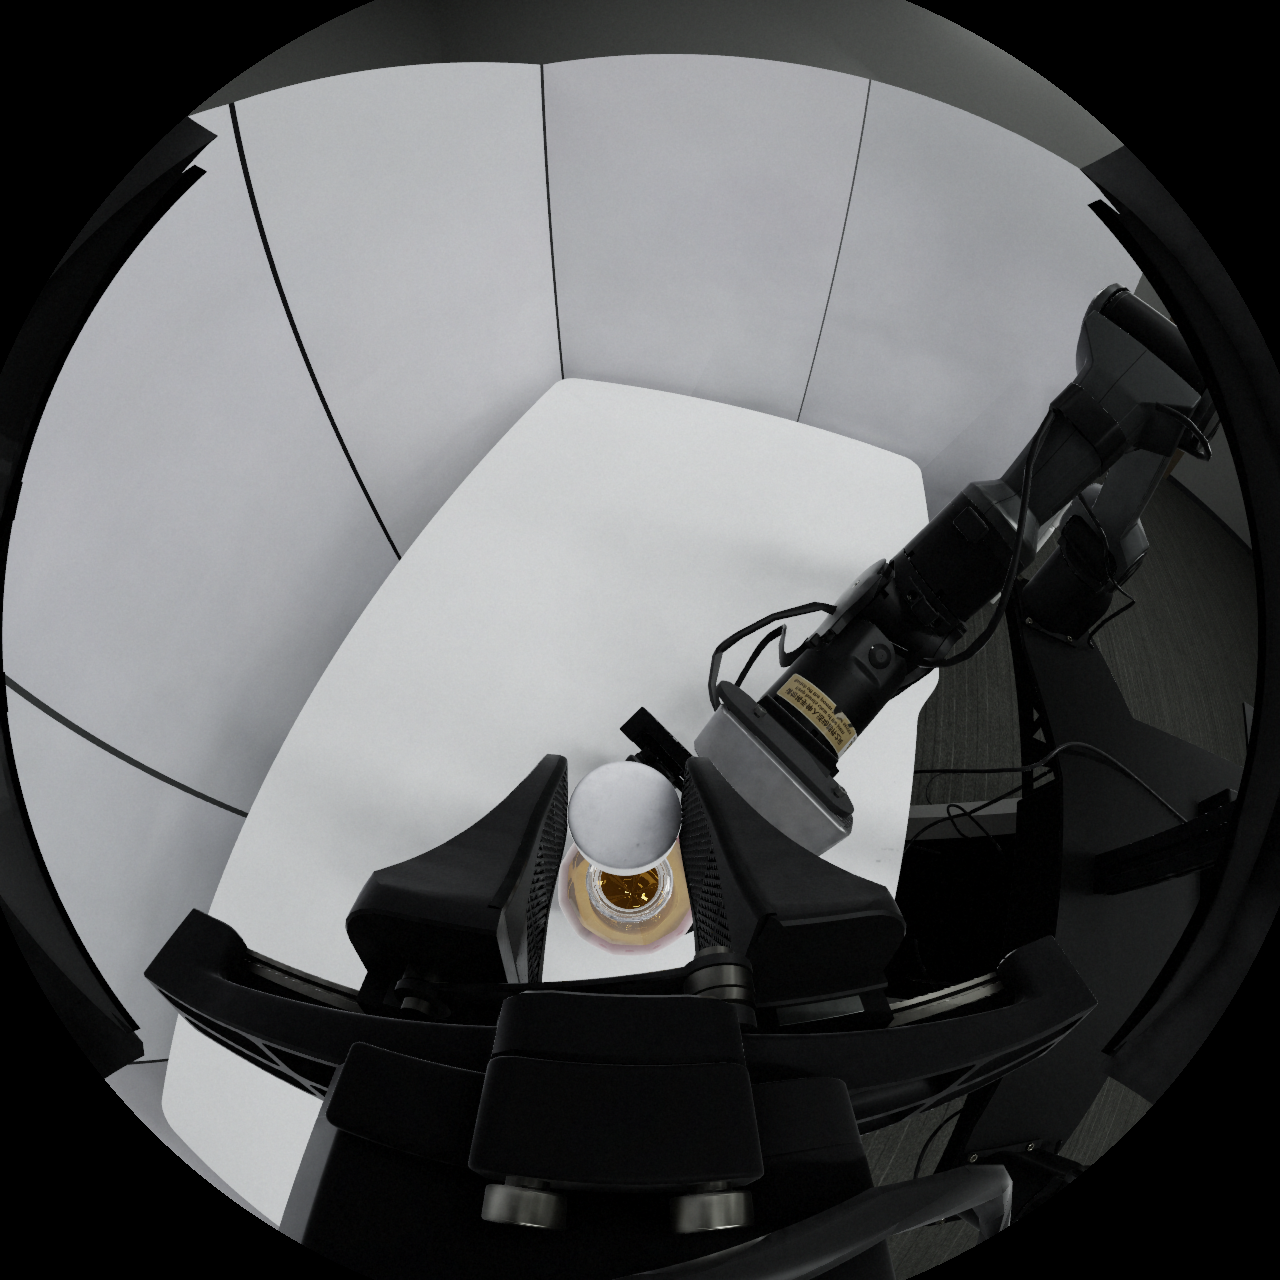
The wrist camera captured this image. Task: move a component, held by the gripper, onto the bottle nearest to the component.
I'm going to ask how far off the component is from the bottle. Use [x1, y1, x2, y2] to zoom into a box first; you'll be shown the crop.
[490, 690, 740, 940]
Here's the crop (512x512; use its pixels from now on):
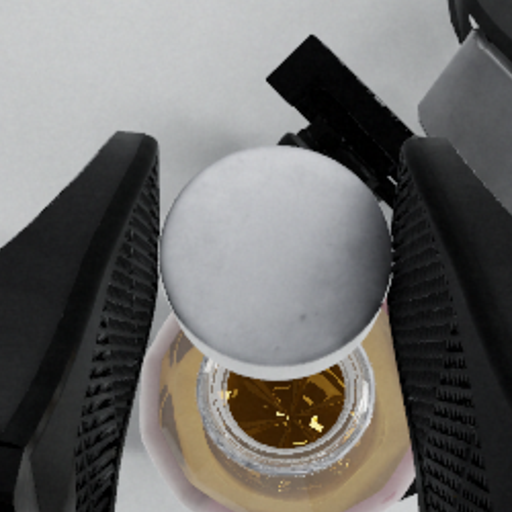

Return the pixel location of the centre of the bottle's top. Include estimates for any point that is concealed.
(283, 387)

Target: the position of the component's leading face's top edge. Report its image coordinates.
(277, 174)

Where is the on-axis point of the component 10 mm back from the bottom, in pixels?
(275, 255)

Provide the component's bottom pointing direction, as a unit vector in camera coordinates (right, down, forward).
[-0.02, 0.60, 0.80]

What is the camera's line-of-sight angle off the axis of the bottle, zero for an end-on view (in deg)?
3°

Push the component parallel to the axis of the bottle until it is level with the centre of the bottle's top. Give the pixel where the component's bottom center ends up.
(278, 296)

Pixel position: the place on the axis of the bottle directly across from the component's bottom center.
(281, 379)

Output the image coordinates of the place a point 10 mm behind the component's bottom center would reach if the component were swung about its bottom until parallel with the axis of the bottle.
(274, 261)

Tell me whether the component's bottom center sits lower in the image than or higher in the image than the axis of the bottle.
Higher

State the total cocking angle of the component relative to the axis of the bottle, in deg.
5°
